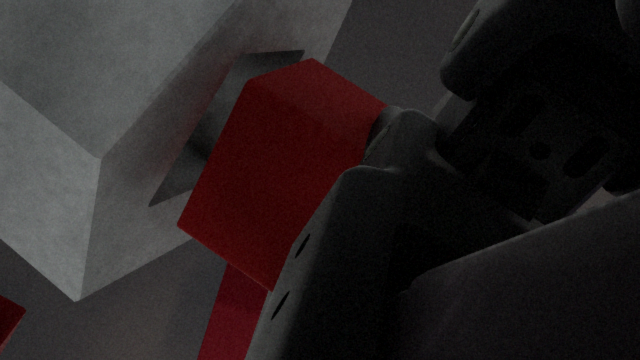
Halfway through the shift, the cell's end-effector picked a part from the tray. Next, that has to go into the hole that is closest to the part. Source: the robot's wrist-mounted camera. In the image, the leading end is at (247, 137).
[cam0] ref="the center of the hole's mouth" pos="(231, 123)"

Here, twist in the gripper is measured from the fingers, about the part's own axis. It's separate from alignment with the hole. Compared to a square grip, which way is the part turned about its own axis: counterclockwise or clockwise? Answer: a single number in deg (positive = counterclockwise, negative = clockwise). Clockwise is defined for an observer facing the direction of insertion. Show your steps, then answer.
Across its leading end, its midline runs from (214, 202) to (283, 66)
Square in the fingers, that would run from (208, 205) to (288, 65)
So it's rolled about 9° counterclockwise
Answer: 9
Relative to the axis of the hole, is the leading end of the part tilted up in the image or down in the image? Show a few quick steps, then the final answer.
Leading end at (247, 137)
10 mm back along its center line: (290, 165)
If it were straight, that would be at (288, 169)
The difference has a component of 4.1 px up in the image
At about 5.32 px/mm, that's 4.1 / 5.32 = 0.8 mm
Its tail end leans asin(0.8 / 10) = 5° that way, so its leading end points down in the image
Answer: Down
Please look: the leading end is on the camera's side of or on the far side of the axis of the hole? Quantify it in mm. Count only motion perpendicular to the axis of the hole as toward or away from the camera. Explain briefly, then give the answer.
Leading end at (247, 137), hole at (231, 123)
Gap along the axis ≈ 5.2 mm
Pushed straight in, it lands at (226, 120)
Its miss has a component of 6.0 px towards the camera
Scale that way ≈ 1.46 px/mm
Offset = 6.0 / 1.46 = 4.1 mm
Answer: 4.1 mm to the camera's side
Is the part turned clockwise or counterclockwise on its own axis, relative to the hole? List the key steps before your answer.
Across its leading end, its midline runs from (214, 202) to (283, 66)
Matched to the hole, that would run from (211, 204) to (286, 65)
So it's rolled about 5° counterclockwise
Answer: Counterclockwise
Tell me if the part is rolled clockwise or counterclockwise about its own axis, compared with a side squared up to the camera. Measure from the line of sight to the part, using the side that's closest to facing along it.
Counterclockwise
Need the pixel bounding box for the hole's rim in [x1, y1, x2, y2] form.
[145, 49, 306, 208]
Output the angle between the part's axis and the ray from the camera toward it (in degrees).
75
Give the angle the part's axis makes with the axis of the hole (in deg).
4
